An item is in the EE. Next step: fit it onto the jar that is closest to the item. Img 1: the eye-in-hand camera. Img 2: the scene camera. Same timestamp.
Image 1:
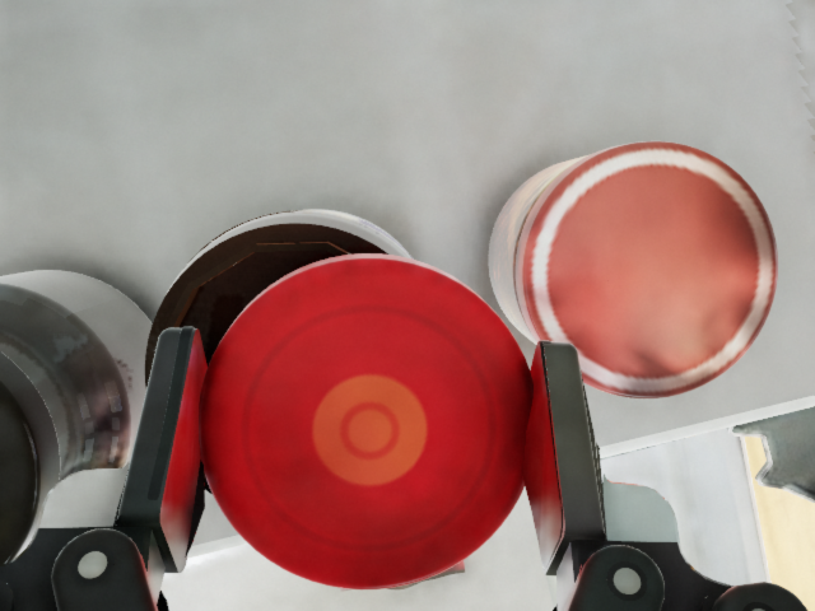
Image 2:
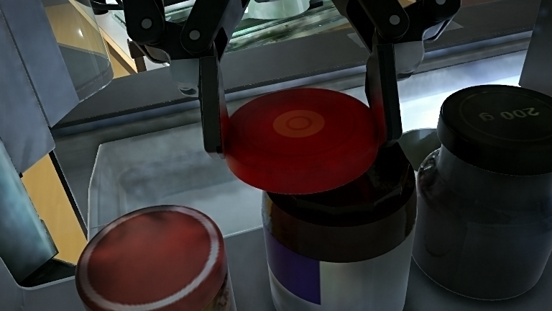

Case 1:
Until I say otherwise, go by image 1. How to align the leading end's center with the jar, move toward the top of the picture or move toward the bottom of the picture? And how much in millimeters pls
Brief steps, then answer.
Leading end at (369, 414), jar at (295, 381)
Gap along the axis ≈ 5.1 mm
Pushed straight on, it lands at (369, 408)
Its miss has a component of 27.6 px toward the bottom of the picture
Scale that way ≈ 4.83 px/mm
Offset = 27.6 / 4.83 = 5.7 mm
=> 5.7 mm up
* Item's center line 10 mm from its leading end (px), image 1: (369, 429)
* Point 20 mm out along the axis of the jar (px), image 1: (284, 404)
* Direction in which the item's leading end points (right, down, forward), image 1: [-0.06, -0.13, 0.99]
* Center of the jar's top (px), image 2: (337, 159)
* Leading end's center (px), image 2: (300, 145)
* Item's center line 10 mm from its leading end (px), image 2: (299, 125)
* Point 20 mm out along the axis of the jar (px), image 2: (338, 119)
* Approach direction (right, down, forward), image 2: [0.06, 0.80, 0.60]
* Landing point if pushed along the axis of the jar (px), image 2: (300, 155)
